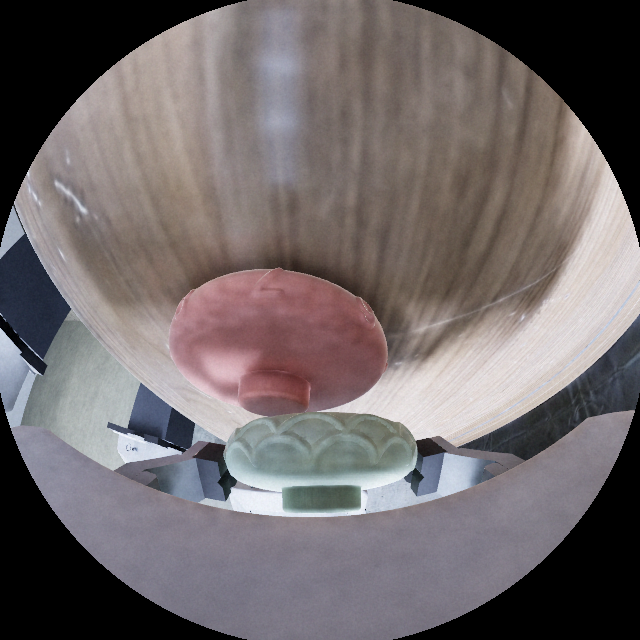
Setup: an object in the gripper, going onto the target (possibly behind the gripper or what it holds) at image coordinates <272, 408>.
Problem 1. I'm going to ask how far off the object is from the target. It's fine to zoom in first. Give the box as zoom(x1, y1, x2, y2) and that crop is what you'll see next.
zoom(200, 300, 440, 540)
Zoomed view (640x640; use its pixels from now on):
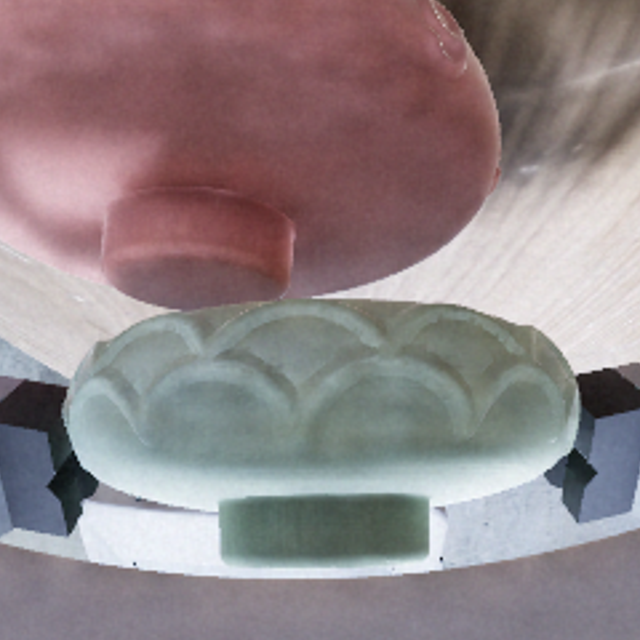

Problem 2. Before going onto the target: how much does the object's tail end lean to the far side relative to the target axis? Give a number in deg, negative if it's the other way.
-8

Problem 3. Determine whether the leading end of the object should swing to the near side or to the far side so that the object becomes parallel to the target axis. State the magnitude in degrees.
Near side, 8 degrees

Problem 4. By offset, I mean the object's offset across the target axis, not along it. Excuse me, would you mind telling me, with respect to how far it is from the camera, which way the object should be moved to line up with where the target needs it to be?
Nearer the camera

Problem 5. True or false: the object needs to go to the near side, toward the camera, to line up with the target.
True
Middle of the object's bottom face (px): [320, 382]
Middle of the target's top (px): [194, 289]
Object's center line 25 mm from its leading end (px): [325, 556]
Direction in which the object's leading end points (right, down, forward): [-0.02, -0.66, 0.76]
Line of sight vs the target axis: 72 degrees
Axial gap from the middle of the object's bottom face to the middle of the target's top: 11.1 mm
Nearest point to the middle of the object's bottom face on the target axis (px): [190, 369]
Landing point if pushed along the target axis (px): [318, 309]
